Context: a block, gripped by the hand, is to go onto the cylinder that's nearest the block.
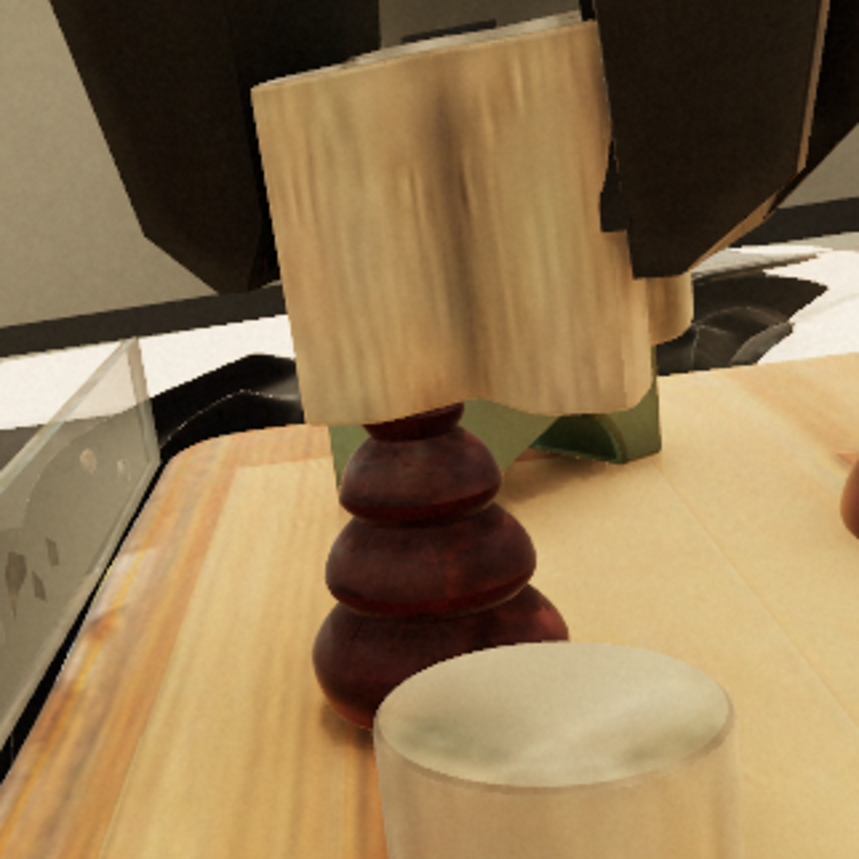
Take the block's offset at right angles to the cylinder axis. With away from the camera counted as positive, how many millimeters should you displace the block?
1.4 mm
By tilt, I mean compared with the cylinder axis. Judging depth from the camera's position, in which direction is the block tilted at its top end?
Toward the camera's position
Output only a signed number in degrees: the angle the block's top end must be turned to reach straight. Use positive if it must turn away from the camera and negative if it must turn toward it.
3
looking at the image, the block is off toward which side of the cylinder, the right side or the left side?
the left side
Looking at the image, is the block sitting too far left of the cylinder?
Yes
